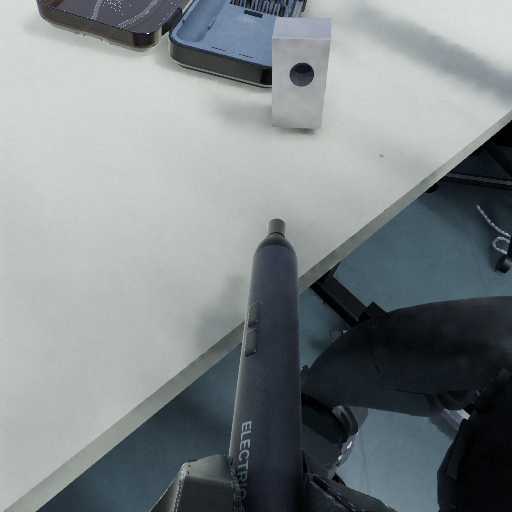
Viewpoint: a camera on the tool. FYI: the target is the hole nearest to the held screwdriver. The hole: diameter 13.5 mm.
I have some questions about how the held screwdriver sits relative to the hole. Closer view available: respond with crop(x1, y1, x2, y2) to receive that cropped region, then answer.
crop(110, 0, 420, 310)
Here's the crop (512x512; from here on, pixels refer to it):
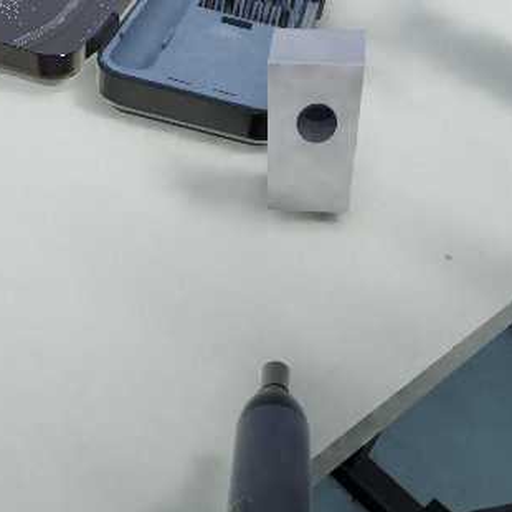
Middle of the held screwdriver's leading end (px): (275, 373)
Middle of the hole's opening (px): (316, 123)
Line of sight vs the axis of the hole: 28°
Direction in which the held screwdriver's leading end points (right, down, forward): [0.07, -0.60, 0.80]
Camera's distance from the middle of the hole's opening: 24.9 cm
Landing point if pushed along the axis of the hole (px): (300, 144)
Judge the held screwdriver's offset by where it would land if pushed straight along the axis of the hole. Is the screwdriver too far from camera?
Yes
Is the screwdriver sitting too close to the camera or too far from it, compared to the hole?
Too far
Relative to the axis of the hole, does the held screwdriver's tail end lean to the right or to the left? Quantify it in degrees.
2° right
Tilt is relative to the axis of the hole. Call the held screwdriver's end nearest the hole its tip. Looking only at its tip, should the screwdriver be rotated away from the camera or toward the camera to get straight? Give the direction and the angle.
Toward the camera, 15°
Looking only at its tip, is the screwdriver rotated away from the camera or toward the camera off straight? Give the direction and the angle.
Away from the camera, 15°
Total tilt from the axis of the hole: 15°
